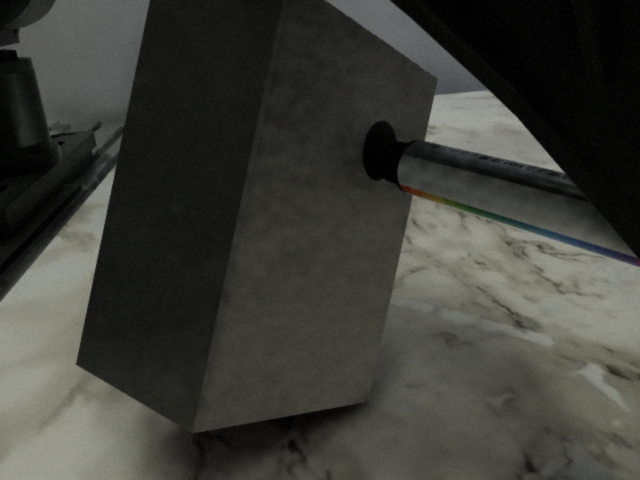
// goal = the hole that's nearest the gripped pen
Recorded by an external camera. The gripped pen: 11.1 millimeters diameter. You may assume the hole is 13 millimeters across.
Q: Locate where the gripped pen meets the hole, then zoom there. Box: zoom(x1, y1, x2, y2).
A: zoom(280, 30, 580, 330)
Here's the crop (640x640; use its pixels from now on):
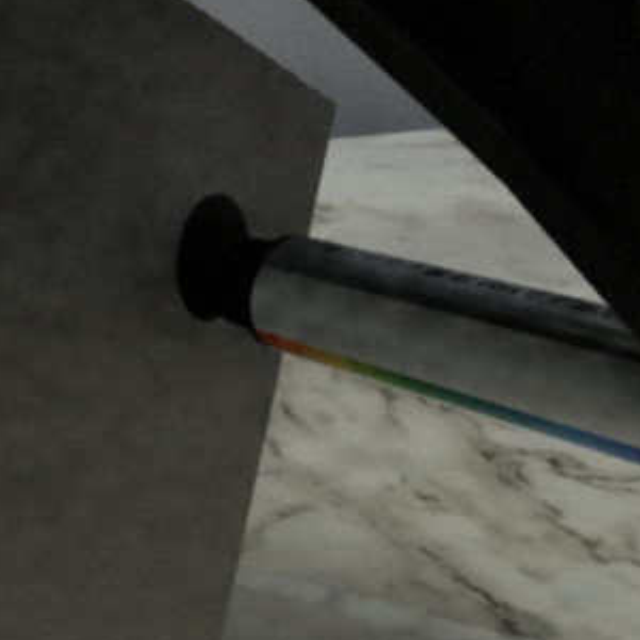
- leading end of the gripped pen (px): x=241, y=280
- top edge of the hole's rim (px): x=221, y=193
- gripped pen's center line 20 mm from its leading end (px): x=389, y=320
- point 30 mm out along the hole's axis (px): x=496, y=287
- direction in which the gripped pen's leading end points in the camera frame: [-0.56, -0.28, 0.78]
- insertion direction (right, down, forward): [-0.77, -0.18, 0.62]
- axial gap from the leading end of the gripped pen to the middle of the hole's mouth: 3.5 mm
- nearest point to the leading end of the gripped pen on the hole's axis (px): x=242, y=261
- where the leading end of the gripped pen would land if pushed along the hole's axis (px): x=213, y=276

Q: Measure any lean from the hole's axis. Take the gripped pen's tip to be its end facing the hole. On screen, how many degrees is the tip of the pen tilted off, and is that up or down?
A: 6°, up

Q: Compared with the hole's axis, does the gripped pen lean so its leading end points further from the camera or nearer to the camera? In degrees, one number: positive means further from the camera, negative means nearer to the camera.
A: +15

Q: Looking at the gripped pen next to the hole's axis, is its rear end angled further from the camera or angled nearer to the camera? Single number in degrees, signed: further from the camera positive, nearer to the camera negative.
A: -15
